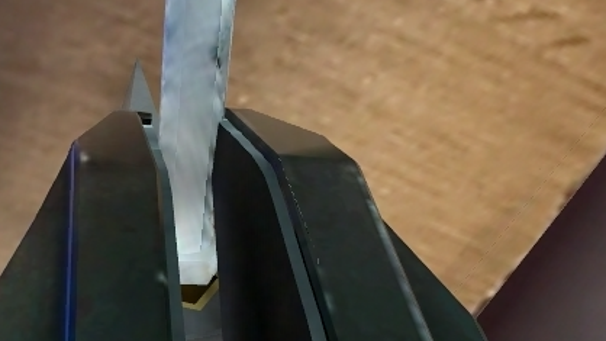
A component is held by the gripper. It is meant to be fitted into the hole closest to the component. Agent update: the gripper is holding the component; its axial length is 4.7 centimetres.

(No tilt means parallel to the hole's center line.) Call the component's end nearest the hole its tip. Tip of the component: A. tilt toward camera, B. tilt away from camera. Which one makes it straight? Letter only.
A
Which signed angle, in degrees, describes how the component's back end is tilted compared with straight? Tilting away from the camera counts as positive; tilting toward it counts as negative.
-11°
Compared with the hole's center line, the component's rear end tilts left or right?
left
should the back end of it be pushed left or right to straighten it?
right
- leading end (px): (181, 259)
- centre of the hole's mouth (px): (161, 264)
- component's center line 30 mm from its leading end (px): (196, 57)
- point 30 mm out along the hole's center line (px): (234, 60)
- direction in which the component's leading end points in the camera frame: [0.00, 0.86, 0.52]
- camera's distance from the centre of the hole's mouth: 12.1 cm
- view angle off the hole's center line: 58°
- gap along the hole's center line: 1.8 mm
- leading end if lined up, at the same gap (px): (165, 253)
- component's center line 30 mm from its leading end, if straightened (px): (256, 52)
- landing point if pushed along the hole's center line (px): (177, 270)
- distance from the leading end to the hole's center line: 2.2 mm
